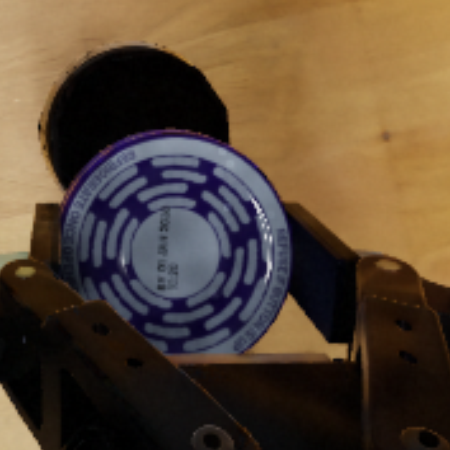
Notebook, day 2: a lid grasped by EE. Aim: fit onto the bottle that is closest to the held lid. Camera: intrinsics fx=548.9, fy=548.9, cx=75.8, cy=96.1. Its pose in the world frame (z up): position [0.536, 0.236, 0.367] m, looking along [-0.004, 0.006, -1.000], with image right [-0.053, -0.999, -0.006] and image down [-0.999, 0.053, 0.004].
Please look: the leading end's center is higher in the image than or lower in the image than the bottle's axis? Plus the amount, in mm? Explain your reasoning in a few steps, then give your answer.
Leading end at (169, 246), bottle at (140, 140)
Gap along the axis ≈ 23.0 mm
Pushed straight on, it lands at (157, 226)
Its miss has a component of 86.6 px down in the image
Scale that way ≈ 3.05 px/mm
Offset = 86.6 / 3.05 = 28.4 mm
=> Lower, 28.4 mm
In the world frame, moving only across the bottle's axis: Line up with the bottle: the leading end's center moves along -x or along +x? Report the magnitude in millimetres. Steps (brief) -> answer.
Move right ≈ -5.6 mm, along [-0.05, -1.00, 0.00]
Move down in the image ≈ -28.4 mm, along [-1.00, 0.05, 0.00]
x: -5.6 × -0.05 + -28.4 × -1.0 = 28.7 mm
=> +x, 28.7 mm
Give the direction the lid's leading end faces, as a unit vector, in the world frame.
[-0.05, 0.03, -1.00]
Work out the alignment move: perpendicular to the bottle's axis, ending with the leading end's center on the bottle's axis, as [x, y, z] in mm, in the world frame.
[28.6, 4.1, 0.0]
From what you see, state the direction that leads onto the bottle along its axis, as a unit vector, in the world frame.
[0.00, 0.00, -1.00]
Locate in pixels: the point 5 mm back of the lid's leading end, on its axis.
(173, 250)
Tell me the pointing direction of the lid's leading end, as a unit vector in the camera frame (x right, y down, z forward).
[-0.03, 0.05, 1.00]
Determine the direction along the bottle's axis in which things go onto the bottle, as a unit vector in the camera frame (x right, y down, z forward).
[0.01, 0.00, 1.00]
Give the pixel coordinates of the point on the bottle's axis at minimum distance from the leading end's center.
(150, 147)
